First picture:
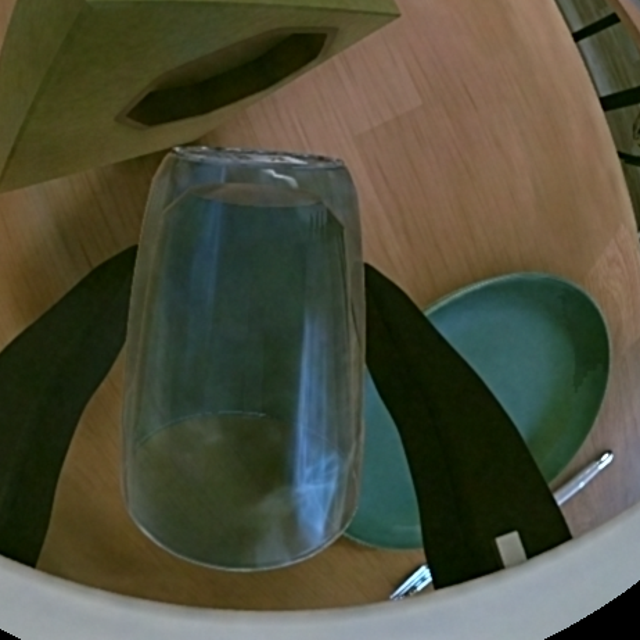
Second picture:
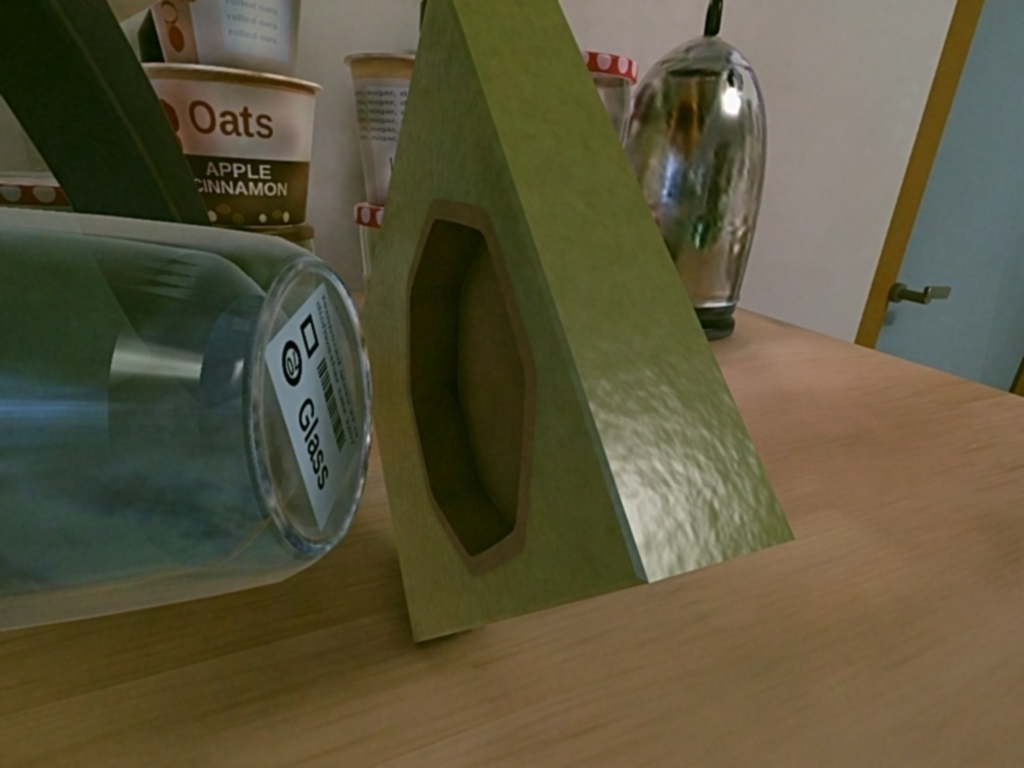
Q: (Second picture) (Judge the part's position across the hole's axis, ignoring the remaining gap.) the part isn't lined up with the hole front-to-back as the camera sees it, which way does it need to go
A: forward, toward the camera
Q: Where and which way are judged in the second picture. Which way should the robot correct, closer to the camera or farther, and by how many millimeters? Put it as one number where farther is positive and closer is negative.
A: -1 mm
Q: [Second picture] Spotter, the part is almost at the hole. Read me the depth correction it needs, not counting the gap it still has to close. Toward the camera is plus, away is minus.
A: +1 mm
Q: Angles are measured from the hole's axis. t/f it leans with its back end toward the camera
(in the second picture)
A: false
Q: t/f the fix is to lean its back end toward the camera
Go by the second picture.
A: true
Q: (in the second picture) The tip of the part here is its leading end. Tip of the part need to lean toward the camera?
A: No
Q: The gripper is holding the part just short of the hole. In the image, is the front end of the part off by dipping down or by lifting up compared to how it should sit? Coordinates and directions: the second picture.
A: down
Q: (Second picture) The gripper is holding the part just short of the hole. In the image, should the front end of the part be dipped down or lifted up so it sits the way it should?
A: up
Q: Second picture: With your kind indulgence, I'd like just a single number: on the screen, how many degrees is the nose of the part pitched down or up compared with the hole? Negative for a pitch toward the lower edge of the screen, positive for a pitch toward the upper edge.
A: -3°
